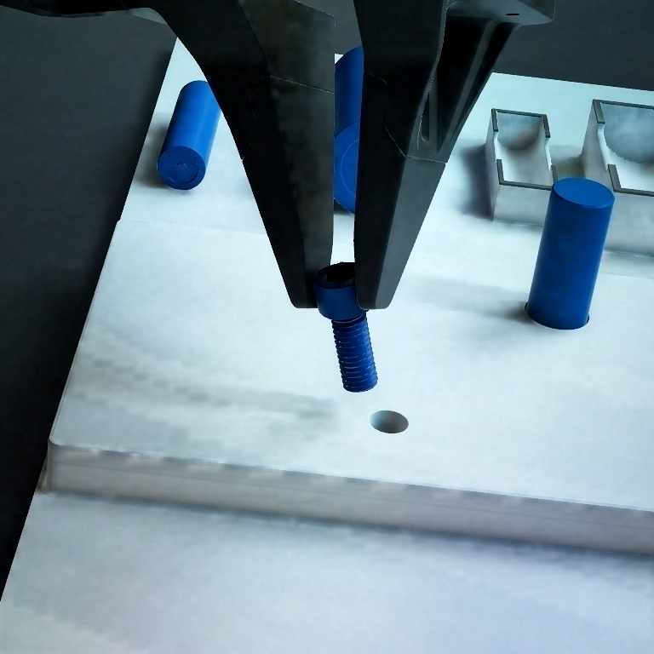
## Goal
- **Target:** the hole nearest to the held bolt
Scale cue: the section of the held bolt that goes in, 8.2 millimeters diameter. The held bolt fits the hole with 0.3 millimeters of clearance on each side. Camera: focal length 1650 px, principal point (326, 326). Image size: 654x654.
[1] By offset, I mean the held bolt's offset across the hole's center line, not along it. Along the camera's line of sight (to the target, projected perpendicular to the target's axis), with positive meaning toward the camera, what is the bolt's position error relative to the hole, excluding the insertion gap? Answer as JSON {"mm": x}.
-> {"mm": -1.7}
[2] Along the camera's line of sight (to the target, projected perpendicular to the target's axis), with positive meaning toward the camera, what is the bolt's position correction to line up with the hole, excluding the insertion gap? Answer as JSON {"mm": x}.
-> {"mm": 1.7}
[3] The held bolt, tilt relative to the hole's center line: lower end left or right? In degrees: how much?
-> 16° right
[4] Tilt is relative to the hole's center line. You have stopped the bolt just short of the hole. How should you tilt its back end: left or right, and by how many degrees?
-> Right, 16°
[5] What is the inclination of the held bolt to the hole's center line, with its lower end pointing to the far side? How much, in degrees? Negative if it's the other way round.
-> -1
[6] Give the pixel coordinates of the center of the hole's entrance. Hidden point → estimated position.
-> (388, 421)
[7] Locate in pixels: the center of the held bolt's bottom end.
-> (360, 384)
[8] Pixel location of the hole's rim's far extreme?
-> (390, 410)
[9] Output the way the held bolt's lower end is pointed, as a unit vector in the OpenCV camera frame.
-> [0.16, 0.86, 0.48]
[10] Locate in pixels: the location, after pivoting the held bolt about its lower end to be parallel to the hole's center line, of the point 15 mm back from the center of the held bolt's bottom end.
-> (368, 329)
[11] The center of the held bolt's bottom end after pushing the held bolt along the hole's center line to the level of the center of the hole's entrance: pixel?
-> (356, 412)
